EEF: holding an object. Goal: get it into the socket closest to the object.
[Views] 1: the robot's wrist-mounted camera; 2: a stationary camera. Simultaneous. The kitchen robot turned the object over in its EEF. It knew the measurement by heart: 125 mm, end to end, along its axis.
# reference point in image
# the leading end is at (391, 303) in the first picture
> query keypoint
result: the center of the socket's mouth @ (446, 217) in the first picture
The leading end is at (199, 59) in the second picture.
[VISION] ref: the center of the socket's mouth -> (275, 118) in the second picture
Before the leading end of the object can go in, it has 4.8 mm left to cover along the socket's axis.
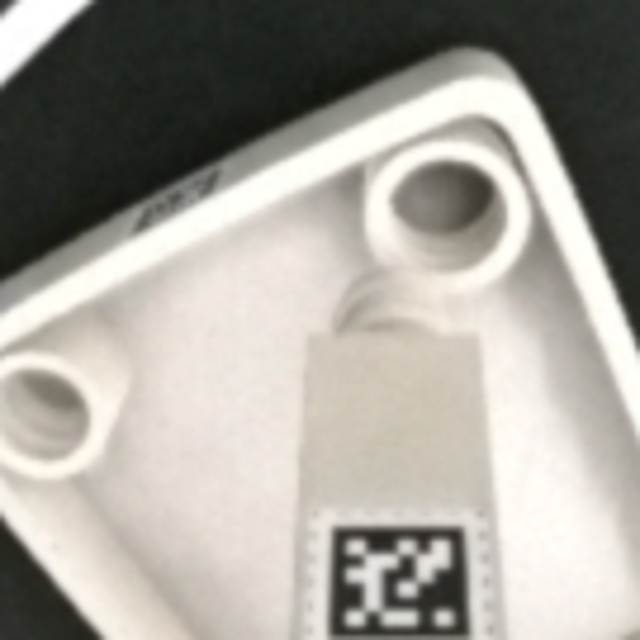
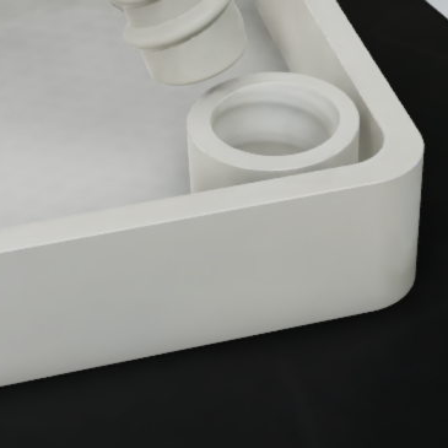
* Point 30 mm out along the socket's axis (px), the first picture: (456, 273)
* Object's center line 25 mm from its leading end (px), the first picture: (393, 390)
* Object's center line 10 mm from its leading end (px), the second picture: (182, 15)
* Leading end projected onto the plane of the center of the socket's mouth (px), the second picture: (201, 80)
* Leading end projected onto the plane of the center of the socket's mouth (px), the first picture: (391, 293)
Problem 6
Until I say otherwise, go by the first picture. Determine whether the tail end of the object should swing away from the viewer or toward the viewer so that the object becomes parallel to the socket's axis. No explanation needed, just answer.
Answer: Toward
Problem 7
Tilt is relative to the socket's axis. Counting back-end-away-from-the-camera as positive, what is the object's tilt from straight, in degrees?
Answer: 16 degrees
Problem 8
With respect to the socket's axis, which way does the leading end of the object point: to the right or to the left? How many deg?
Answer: Right, 2°
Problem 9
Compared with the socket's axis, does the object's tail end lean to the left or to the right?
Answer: Left
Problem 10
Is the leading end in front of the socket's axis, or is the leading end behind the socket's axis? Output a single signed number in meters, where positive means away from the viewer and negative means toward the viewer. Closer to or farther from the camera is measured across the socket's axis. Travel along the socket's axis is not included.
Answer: 0.0156
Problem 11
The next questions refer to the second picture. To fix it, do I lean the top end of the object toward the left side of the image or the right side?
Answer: Right side
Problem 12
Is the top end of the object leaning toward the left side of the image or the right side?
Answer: Left side
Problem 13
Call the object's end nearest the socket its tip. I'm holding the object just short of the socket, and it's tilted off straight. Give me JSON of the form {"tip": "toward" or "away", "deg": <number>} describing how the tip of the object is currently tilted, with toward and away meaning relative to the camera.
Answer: {"tip": "toward", "deg": 4}
